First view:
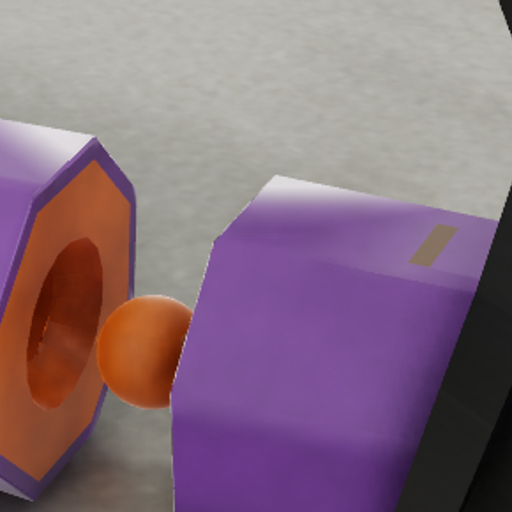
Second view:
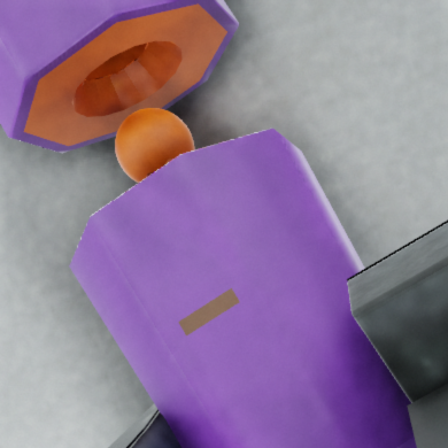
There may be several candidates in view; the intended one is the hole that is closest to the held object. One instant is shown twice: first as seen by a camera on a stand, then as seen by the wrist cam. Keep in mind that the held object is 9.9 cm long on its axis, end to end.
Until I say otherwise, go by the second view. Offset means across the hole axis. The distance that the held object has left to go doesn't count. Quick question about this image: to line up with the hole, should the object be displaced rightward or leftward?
It should be displaced rightward.
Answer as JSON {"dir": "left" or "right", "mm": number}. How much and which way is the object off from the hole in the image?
{"dir": "left", "mm": 1.7}
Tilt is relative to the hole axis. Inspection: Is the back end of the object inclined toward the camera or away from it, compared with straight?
The back end is inclined 4° toward the camera.
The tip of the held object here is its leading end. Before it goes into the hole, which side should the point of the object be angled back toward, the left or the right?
It should be angled back toward the left.
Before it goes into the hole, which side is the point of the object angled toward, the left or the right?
It's angled toward the right.
